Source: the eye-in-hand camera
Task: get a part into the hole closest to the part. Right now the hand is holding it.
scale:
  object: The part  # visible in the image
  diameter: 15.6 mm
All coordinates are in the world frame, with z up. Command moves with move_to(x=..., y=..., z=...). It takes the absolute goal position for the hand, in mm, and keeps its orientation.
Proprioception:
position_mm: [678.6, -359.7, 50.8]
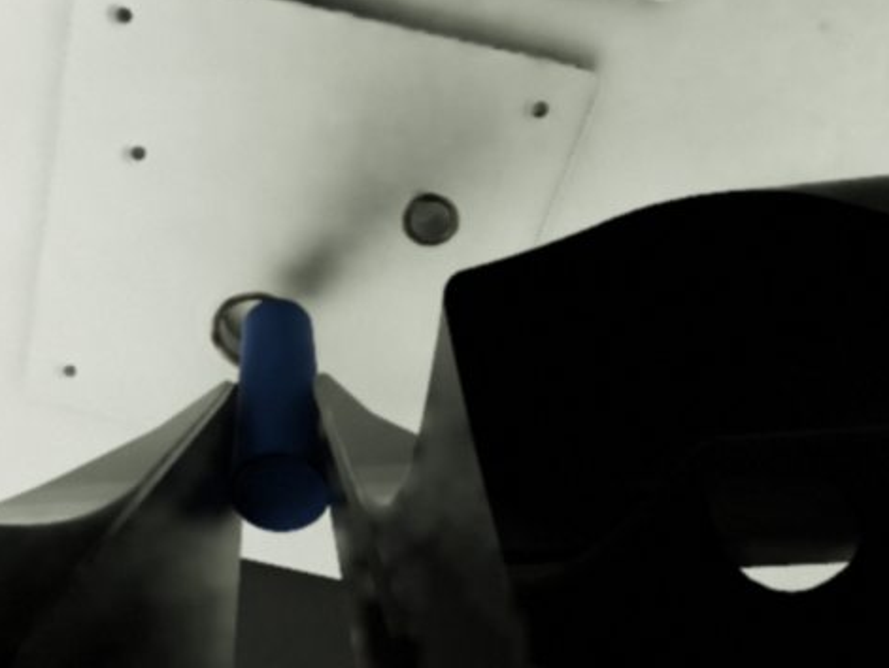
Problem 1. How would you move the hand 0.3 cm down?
move_to(x=678.6, y=-359.7, z=47.8)
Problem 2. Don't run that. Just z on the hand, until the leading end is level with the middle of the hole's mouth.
move_to(x=678.6, y=-359.7, z=39.3)
